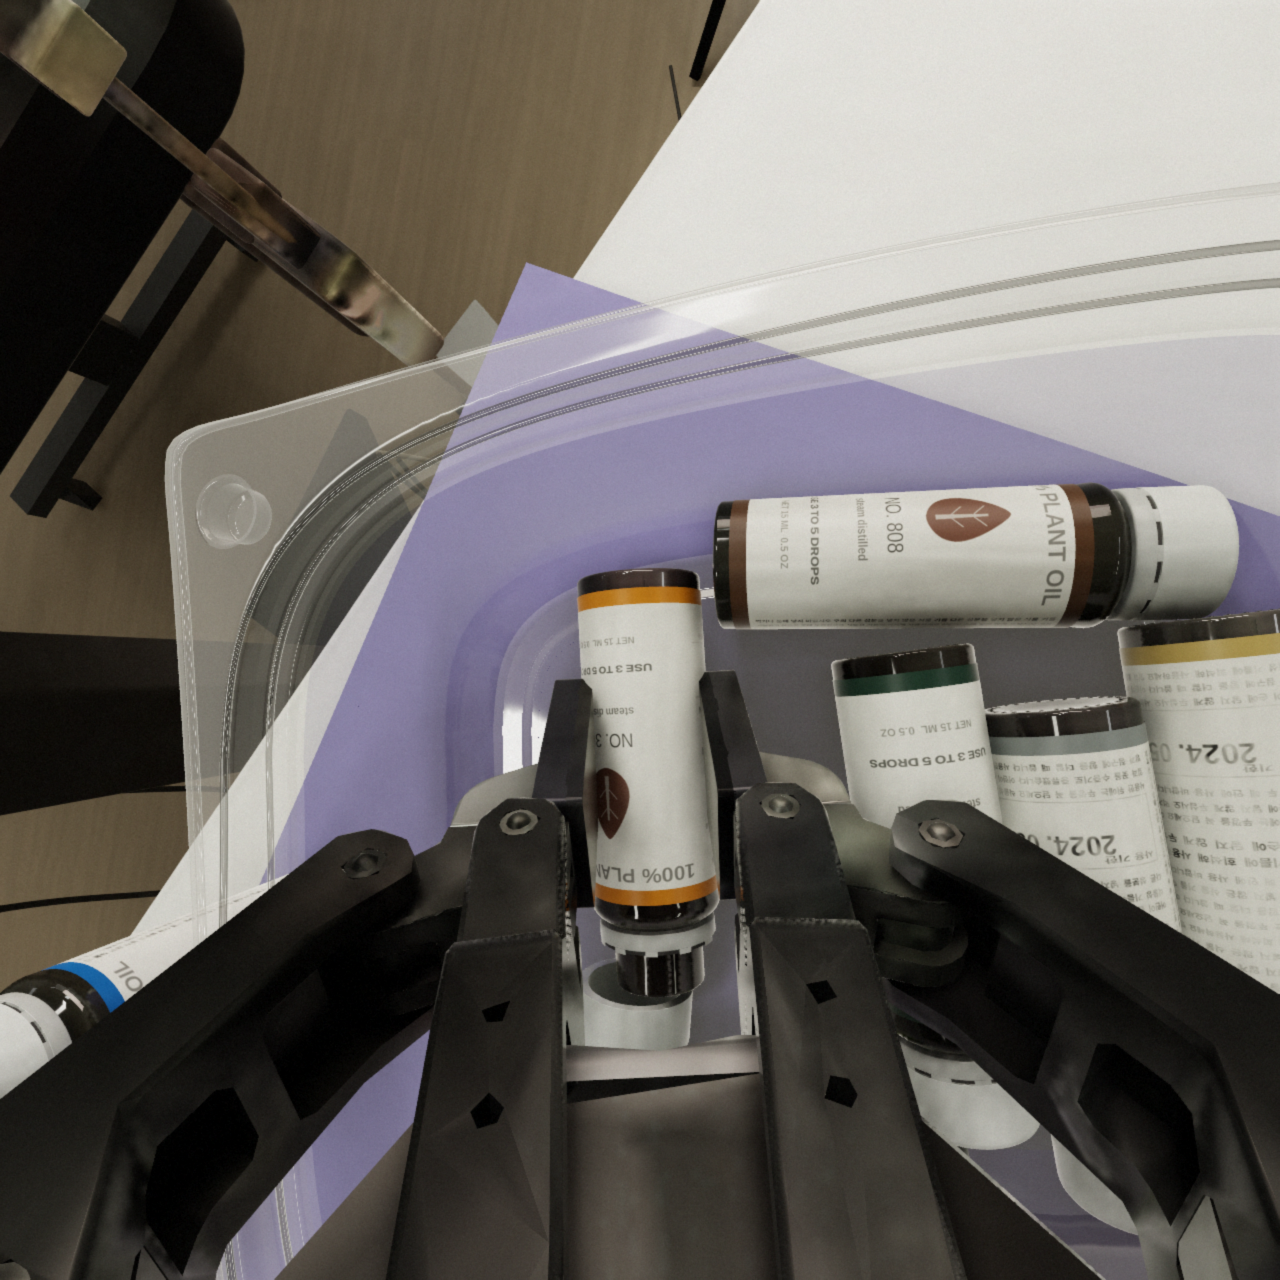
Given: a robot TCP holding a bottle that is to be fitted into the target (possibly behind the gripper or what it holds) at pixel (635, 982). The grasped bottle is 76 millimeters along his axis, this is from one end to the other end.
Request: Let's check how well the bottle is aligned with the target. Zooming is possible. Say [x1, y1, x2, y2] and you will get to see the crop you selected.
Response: [440, 700, 880, 1140]
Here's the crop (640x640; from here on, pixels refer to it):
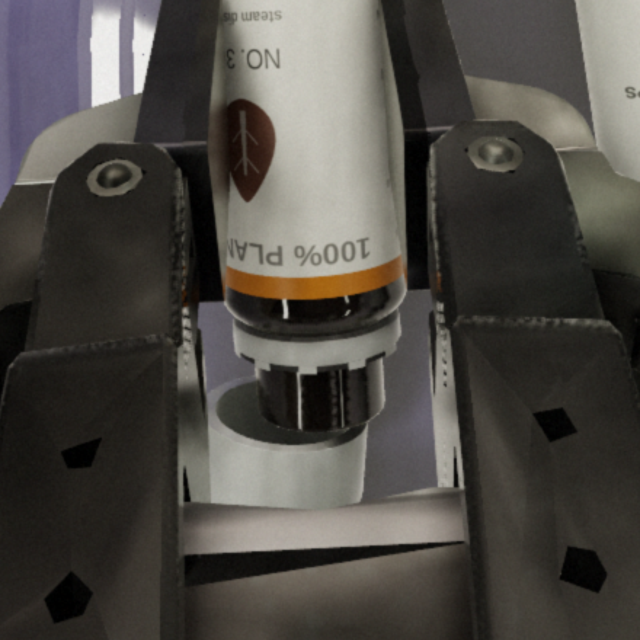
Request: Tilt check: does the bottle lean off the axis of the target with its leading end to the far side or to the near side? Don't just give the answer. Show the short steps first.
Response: If it were straight, the bottle would be seen about 66° from end-on
It's seen about 68° from end-on
Its tail end leans 68 - 66 = 2° to the far side, so its leading end points to the near side
=> near side
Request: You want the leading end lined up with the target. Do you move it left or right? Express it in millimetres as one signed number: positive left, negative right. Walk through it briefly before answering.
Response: Leading end at (321, 405), target at (284, 410)
Gap along the axis ≈ 1.3 mm
Pushed straight in, it lands at (320, 415)
Its miss has a component of 36.2 px right
Scale that way ≈ 7.76 px/mm
Offset = 36.2 / 7.76 = 4.7 mm
=> 4.7
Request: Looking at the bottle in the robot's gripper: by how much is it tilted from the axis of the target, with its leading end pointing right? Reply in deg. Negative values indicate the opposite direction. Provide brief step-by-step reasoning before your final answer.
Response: Leading end at (321, 405)
50 mm back along its center line: (299, 15)
If it were straight, that would be at (345, 16)
The difference has a component of 46.0 px left
At about 7.65 px/mm, that's 46.0 / 7.65 = 6.0 mm
Its tail end leans asin(6.0 / 50) = 7° that way, so its leading end points right
=> 7
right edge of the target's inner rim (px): (354, 416)
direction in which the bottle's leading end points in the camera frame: [0.06, 1.00, -0.06]
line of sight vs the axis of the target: 65 degrees
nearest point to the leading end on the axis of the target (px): (285, 400)
